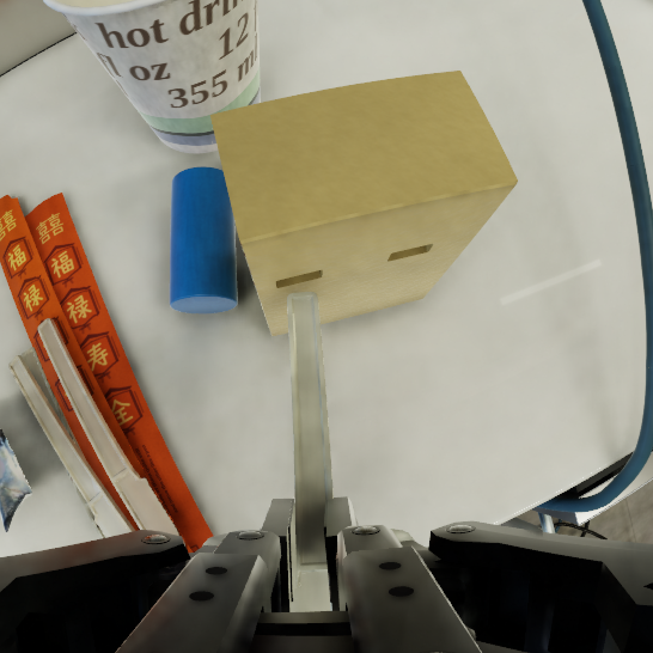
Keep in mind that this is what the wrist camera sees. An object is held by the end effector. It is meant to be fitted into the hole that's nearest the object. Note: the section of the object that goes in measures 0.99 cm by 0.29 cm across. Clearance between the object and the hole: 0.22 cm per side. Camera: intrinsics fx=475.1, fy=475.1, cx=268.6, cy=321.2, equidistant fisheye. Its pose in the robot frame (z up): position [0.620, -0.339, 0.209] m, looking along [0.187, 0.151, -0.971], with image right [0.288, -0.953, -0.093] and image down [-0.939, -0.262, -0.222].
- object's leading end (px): (302, 293)
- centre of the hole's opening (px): (299, 279)
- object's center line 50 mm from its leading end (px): (312, 458)
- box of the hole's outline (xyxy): [275, 269, 322, 288]
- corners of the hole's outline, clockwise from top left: (275, 281), (322, 269), (322, 277), (276, 288)
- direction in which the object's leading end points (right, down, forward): [-0.05, -0.97, 0.23]
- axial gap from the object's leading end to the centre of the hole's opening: 3.1 mm
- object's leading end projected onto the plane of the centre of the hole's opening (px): (299, 284)
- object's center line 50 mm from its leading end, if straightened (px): (343, 454)

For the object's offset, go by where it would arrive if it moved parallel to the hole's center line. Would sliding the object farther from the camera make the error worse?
Yes

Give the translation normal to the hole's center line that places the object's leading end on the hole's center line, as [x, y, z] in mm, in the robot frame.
[0.1, -0.1, 4.8]

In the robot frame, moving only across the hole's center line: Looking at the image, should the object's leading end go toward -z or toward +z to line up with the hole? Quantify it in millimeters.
+z, 4.8 mm

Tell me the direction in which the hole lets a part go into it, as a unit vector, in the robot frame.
[0.86, 0.50, 0.00]

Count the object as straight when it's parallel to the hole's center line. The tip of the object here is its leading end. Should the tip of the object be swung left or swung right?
It should be swung left.

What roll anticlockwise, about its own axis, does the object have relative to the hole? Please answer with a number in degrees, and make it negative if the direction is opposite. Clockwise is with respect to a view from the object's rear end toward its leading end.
1

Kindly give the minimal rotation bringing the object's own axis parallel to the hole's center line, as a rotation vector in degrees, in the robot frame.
[0, 0, 11]
